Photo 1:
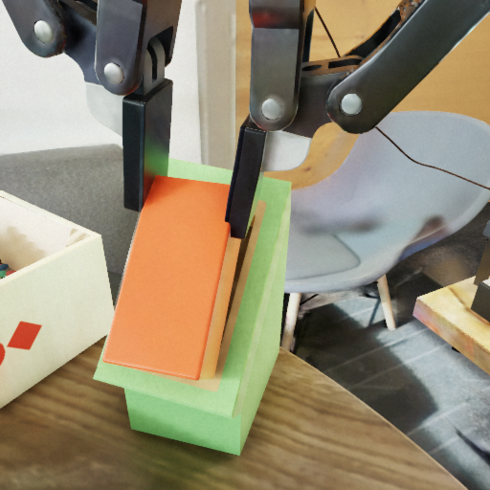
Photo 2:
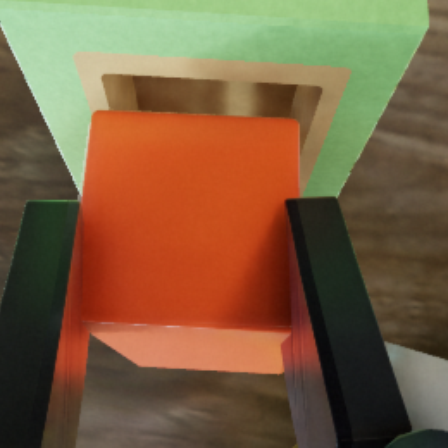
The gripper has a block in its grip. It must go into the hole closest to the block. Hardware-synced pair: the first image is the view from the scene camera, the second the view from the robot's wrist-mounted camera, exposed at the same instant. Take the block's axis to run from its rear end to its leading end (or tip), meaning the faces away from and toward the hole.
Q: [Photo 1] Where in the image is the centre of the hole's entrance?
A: (196, 280)

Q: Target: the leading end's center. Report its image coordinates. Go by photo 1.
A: (191, 287)

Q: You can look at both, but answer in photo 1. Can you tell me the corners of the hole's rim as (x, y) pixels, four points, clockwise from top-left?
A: (180, 198), (256, 213), (213, 373), (132, 351)

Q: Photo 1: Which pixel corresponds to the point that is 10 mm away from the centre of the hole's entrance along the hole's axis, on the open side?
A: (190, 273)

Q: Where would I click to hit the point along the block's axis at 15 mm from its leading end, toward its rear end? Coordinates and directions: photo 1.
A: (181, 278)

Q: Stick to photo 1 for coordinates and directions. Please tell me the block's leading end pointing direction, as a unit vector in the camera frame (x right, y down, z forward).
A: [0.11, 0.29, 0.95]

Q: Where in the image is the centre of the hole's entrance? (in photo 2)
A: (210, 157)

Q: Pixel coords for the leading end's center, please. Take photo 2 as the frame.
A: (208, 180)

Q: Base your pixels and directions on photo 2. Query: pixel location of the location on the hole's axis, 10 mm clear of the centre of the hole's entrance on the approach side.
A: (206, 213)

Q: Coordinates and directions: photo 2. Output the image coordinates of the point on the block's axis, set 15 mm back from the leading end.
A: (201, 265)

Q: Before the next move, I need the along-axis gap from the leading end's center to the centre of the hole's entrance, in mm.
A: 2.9

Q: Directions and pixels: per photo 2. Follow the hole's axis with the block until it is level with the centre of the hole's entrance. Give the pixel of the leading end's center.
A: (209, 165)

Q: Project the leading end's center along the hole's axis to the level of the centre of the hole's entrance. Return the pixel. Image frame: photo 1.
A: (193, 289)

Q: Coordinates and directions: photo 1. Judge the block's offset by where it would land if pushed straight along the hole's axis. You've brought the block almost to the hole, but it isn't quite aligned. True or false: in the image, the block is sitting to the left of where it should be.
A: True

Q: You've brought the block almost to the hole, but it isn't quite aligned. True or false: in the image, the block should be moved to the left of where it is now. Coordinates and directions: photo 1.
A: False

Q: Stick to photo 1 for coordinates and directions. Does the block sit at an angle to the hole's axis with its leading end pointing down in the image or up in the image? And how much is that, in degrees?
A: 0 degrees

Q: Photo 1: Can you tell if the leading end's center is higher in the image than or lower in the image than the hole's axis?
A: Lower

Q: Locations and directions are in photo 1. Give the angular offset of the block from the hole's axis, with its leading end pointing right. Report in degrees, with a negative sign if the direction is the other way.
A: 1

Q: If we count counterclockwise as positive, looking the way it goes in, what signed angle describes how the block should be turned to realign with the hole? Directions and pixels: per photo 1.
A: -4°

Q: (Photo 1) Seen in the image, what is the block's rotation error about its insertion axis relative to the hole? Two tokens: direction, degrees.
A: anticlockwise 4

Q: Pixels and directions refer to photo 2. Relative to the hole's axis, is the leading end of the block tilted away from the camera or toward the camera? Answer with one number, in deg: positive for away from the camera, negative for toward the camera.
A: 0
